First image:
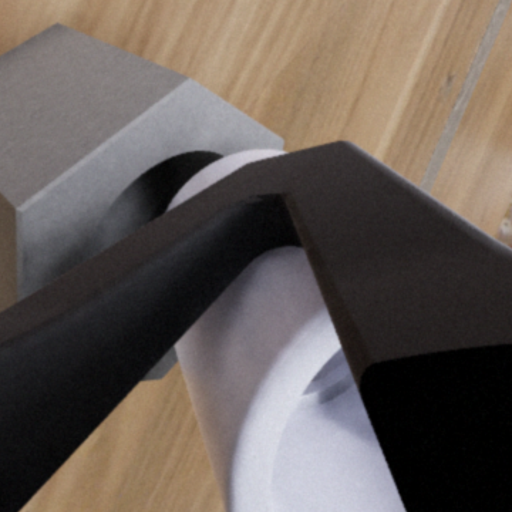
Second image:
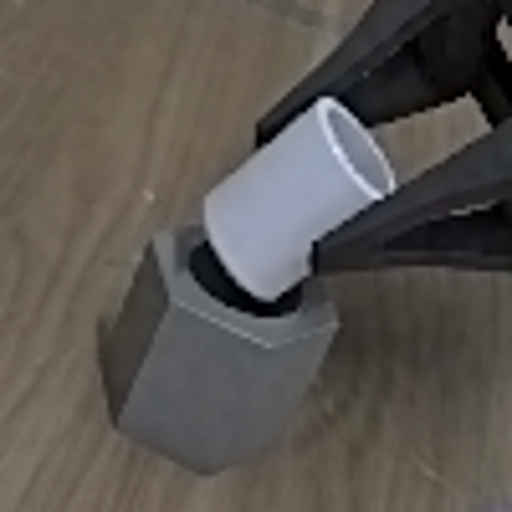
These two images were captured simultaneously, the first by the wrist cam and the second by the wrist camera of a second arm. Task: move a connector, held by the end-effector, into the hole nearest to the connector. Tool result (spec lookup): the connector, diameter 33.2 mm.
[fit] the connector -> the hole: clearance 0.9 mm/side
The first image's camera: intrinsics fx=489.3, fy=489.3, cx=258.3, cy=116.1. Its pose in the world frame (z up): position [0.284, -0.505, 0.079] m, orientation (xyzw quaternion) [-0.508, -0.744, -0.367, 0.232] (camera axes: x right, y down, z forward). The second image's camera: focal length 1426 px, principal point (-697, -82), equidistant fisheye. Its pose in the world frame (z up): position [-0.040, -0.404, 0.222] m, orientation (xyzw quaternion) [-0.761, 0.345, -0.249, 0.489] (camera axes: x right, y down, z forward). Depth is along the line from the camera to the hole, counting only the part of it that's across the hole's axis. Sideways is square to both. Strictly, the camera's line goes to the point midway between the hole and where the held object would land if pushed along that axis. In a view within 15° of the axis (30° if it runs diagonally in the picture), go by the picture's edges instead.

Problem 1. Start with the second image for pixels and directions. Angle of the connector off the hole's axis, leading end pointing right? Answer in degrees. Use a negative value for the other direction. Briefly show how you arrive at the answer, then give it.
Leading end at (239, 248)
30 mm back along its center line: (324, 179)
If it were straight, that would be at (278, 148)
The difference has a component of 54.4 px right
At about 3.73 px/mm, that's 54.4 / 3.73 = 14.6 mm
Its rear end leans asin(14.6 / 30) = 29° that way, so its leading end points left
So: -29
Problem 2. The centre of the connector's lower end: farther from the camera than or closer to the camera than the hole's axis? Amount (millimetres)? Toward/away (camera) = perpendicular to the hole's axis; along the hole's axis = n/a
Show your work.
The second image: leading end at (239, 248), hole at (245, 277)
The first image: leading end at (252, 244), hole at (175, 246)
Let g be the gap along the axis, d the offset away from the second image's camera, and s the offset to the right in the second image
s ≈ -4.9 mm
In the second image it looks 6.2 mm out along the axis: 0.87 g + 0.49 d = 6.2
In the first image it looks -7.8 mm across the axis (down is positive): 0.95 d + 0.32 s = -7.8
Solving: g = 10.8 mm, d = -6.6 mm
So: 6.6 mm closer
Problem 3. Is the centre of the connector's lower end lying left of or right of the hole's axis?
Left
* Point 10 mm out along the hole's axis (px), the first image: (213, 276)
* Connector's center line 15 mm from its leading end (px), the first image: (288, 288)
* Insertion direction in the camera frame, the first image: [-0.72, -0.31, 0.62]
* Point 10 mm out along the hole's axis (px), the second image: (258, 246)
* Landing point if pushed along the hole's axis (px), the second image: (224, 282)
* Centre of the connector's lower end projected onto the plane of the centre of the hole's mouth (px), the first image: (210, 216)
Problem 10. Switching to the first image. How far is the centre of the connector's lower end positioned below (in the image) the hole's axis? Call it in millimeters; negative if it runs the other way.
-7.7
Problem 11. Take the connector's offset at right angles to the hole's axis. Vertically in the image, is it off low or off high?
High
